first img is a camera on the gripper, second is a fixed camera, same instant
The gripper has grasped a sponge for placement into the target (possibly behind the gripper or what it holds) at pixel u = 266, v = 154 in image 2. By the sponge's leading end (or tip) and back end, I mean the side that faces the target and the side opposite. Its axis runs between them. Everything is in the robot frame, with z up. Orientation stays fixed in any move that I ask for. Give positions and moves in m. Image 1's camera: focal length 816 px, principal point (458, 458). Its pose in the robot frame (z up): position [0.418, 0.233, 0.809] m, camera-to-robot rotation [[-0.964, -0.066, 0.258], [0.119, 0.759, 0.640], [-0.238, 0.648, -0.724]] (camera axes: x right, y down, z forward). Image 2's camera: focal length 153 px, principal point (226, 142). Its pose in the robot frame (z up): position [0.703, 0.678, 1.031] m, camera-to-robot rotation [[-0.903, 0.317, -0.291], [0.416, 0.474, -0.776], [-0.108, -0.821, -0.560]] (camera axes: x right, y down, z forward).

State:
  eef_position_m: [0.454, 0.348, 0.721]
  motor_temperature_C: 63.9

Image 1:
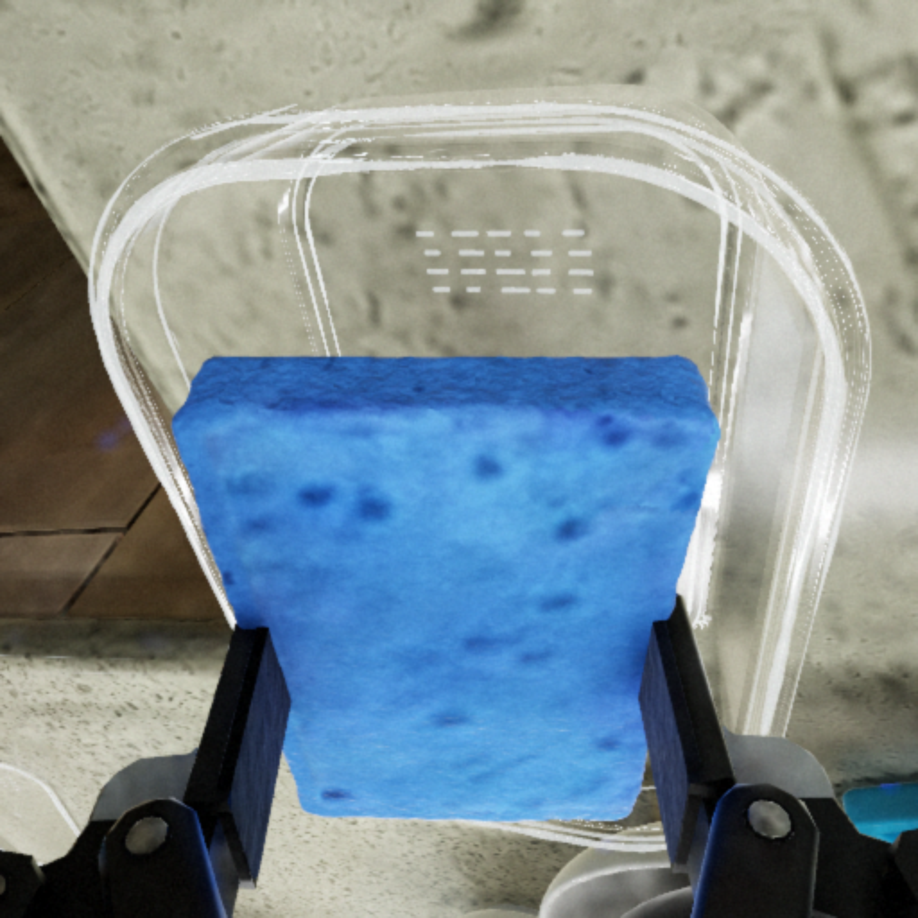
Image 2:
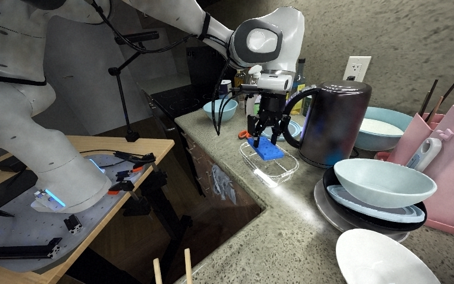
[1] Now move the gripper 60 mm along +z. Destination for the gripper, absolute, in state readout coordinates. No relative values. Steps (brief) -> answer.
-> Now at [0.454, 0.348, 0.721]
Move by [0.000, 0.000, 0.060]
x: 0.454 + 0.000 = 0.454
y: 0.348 + 0.000 = 0.348
z: 0.721 + 0.060 = 0.781
Final answer: [0.454, 0.348, 0.781]
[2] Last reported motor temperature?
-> 63.9 C
